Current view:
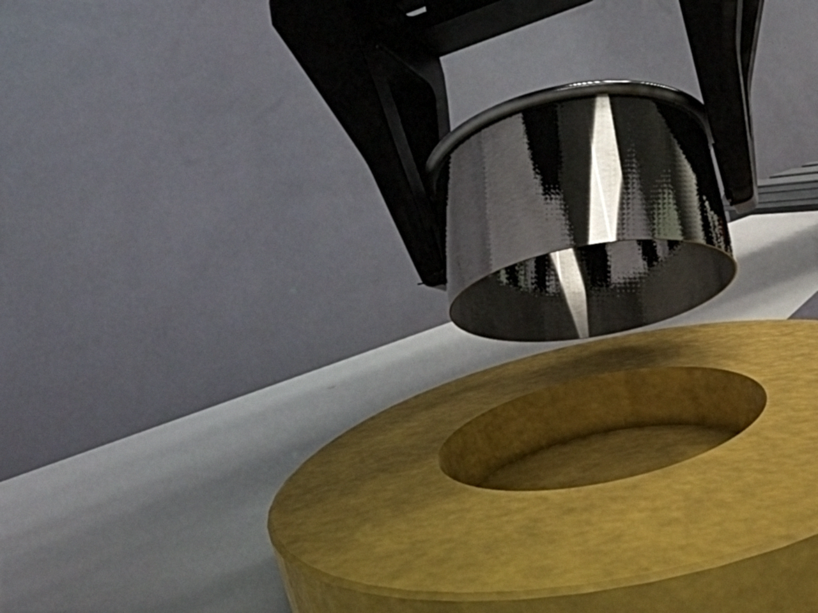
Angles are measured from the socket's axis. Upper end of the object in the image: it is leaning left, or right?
right
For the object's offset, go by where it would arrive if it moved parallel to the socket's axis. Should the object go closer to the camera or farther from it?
Closer
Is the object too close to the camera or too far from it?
Too far
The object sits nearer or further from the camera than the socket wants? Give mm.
Further, 30.3 mm.
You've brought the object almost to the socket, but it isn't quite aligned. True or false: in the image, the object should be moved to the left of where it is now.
True
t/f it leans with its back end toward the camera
false
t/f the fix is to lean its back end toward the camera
true
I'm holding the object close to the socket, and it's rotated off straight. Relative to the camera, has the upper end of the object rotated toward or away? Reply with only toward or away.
away
